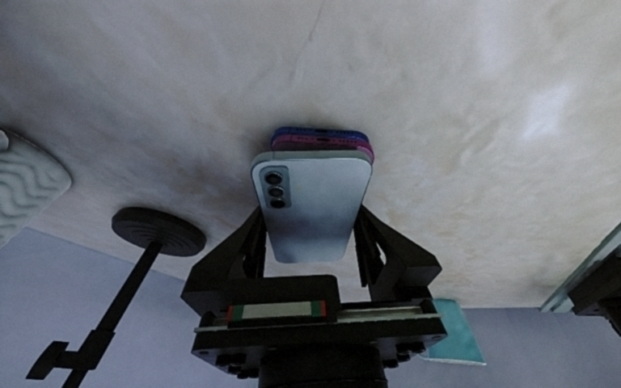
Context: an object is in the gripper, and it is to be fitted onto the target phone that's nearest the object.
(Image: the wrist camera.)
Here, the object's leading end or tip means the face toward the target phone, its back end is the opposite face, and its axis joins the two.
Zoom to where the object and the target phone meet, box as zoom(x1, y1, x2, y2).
zoom(170, 60, 440, 330)
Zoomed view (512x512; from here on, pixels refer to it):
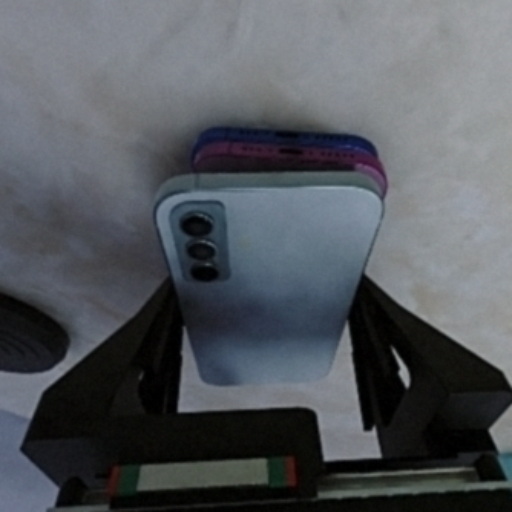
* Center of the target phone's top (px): [280, 283]
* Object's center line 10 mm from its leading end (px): [267, 324]
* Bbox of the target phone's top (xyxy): [184, 151, 396, 355]
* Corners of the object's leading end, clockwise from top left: [147, 172], [388, 168], [324, 369], [203, 374]
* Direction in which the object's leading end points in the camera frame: [-0.05, -0.77, 0.64]
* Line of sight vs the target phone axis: 55°
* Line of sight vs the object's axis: 58°
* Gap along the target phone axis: 17.4 mm
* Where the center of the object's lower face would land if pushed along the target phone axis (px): [269, 272]
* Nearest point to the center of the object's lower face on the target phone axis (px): [277, 314]
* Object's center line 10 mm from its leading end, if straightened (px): [264, 324]

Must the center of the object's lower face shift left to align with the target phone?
No

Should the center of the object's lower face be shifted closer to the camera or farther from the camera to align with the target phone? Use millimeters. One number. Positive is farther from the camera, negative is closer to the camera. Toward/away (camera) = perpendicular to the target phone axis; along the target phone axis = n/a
7.8

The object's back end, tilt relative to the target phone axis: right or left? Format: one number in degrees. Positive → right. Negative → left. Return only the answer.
8
